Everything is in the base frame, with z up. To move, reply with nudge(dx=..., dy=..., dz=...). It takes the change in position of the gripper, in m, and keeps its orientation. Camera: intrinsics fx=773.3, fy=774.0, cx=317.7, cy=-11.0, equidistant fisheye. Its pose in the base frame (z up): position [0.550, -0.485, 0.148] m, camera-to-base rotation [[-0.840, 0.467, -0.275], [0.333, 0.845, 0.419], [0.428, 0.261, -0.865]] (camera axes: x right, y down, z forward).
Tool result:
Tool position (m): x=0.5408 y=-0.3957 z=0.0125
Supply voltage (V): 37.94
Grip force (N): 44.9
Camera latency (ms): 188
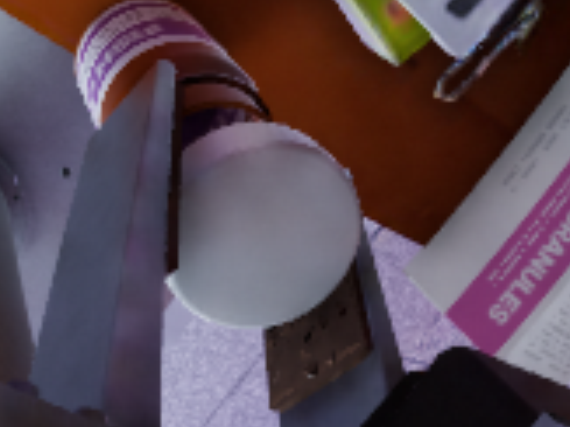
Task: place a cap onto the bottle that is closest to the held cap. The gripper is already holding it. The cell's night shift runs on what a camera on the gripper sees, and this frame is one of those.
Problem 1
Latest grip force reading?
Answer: 44.9 N

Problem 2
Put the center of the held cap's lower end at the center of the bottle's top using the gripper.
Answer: nudge(dx=0.0003, dy=-0.0001, dz=-0.0187)
